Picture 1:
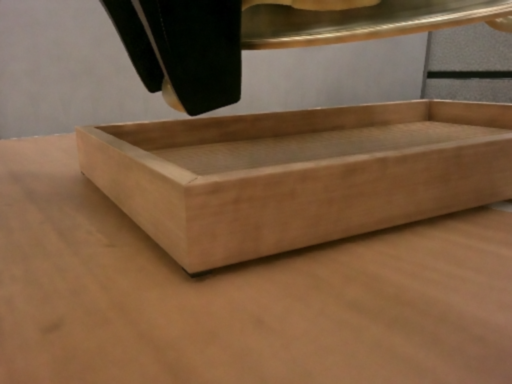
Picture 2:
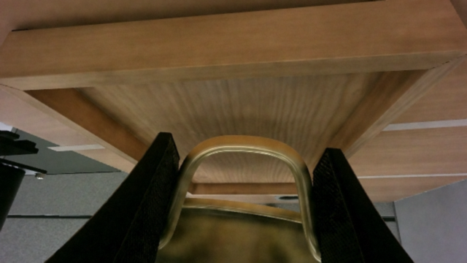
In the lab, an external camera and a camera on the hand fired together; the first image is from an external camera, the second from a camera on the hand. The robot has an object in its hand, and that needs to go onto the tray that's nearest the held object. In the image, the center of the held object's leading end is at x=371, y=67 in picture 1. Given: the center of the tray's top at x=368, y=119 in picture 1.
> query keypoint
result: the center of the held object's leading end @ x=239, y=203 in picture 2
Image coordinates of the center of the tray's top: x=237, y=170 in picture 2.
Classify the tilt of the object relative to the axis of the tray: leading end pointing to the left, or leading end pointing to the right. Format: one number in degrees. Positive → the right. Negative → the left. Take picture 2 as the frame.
5.1
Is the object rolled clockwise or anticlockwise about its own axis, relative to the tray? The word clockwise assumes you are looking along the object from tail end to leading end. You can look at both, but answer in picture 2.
Clockwise
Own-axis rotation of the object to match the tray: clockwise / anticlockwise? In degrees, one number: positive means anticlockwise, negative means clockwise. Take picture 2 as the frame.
7.5
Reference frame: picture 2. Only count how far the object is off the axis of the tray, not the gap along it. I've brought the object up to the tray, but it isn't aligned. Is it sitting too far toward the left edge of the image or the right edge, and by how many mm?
The right edge, 1.5 mm
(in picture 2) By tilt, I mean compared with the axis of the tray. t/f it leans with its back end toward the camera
true
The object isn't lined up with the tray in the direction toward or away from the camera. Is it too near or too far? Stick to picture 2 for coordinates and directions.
Too far
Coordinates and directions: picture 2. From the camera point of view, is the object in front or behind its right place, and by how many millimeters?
Behind, 1.5 mm
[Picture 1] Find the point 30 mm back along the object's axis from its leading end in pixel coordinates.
x=367, y=3
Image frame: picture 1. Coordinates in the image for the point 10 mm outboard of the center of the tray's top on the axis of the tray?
x=369, y=99
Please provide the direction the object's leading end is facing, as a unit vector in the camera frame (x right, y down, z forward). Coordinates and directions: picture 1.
[0.14, 0.91, 0.39]
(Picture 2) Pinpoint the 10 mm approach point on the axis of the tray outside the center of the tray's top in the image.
x=237, y=183
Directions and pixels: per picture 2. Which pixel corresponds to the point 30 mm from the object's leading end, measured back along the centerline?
x=235, y=245
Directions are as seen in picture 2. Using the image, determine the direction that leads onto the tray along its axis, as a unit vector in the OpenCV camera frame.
[0.02, -0.91, 0.41]
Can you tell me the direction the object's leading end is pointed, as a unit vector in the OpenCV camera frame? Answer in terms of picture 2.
[0.11, -0.82, 0.56]
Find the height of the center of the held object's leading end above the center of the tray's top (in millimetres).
25.7 mm
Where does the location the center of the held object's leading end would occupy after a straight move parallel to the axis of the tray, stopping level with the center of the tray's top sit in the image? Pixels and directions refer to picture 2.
x=239, y=171
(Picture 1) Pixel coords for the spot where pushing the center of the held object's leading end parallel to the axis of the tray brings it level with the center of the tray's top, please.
x=369, y=119
